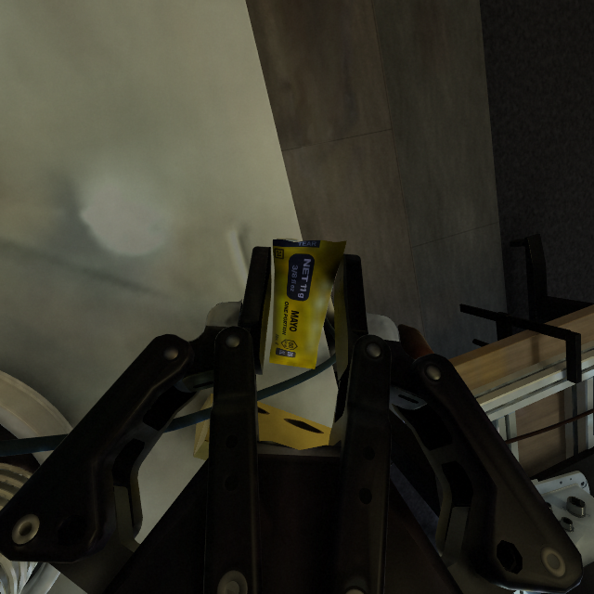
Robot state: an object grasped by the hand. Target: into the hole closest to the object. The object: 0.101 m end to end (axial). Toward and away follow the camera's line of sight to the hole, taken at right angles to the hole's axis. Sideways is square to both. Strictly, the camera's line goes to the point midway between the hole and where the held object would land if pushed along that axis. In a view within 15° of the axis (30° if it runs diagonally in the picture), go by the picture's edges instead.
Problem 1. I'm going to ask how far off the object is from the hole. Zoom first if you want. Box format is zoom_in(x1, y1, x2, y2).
zoom_in(200, 190, 450, 440)
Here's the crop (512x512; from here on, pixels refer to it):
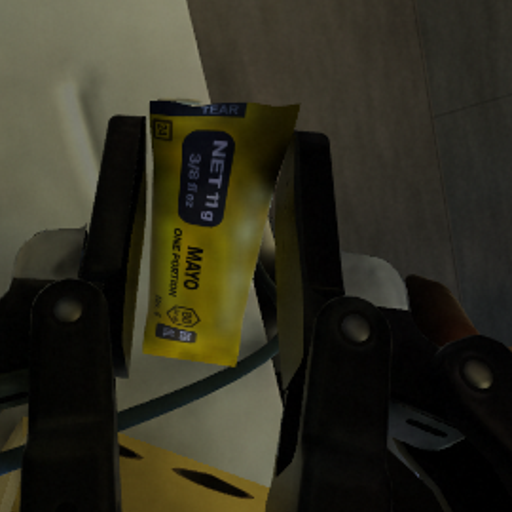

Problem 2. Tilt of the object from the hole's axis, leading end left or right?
right

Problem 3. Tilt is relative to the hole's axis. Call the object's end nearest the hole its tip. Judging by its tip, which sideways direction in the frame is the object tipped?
Right

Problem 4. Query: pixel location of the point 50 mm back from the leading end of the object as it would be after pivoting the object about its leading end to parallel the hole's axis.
[274, 255]

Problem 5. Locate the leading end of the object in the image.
[188, 359]

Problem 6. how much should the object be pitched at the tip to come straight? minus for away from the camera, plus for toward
+19°

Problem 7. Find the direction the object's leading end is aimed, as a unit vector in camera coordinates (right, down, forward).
[-0.08, 0.67, 0.74]

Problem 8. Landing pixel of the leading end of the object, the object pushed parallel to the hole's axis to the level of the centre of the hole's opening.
[116, 447]

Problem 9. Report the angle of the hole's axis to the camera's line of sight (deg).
35°

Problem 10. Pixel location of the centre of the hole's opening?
[99, 441]

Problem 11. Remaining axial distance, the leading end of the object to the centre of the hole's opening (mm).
57.4 mm
